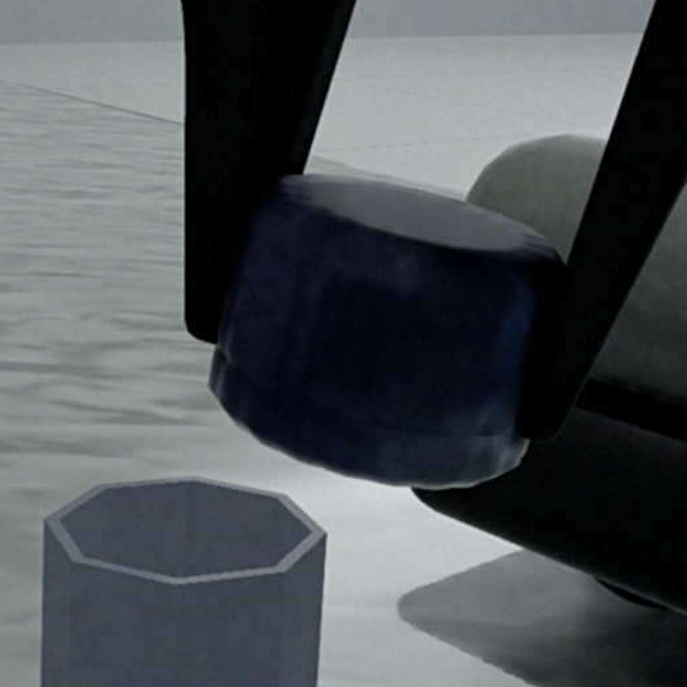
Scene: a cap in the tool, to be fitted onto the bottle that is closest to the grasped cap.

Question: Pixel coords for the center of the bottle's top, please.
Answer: (185, 525)

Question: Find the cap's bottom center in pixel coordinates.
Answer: (362, 428)

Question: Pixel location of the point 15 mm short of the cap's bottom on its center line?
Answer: (394, 296)

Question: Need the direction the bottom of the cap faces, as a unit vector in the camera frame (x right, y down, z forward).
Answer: [-0.22, 0.94, 0.25]

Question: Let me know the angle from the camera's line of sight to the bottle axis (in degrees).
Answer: 68

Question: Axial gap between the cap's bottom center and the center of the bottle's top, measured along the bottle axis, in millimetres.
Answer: 9.9 mm

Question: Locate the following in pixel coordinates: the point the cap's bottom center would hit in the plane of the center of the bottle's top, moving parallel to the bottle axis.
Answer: (356, 515)

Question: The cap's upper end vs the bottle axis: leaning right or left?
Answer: right

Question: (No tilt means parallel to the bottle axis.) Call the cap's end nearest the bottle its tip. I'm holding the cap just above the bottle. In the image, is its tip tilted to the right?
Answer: No

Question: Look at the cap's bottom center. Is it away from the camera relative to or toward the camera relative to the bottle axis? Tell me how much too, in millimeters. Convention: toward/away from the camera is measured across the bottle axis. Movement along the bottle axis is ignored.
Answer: 5.5 mm away

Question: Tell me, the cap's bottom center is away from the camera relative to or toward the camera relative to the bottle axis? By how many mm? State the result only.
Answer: 5.5 mm away

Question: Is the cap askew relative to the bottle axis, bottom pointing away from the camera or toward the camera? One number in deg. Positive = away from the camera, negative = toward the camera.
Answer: 1

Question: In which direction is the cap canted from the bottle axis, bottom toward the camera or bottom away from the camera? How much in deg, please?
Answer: 1 deg away

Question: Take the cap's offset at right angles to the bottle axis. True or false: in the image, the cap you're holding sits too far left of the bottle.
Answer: False

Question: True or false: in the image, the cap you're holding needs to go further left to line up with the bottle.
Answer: True
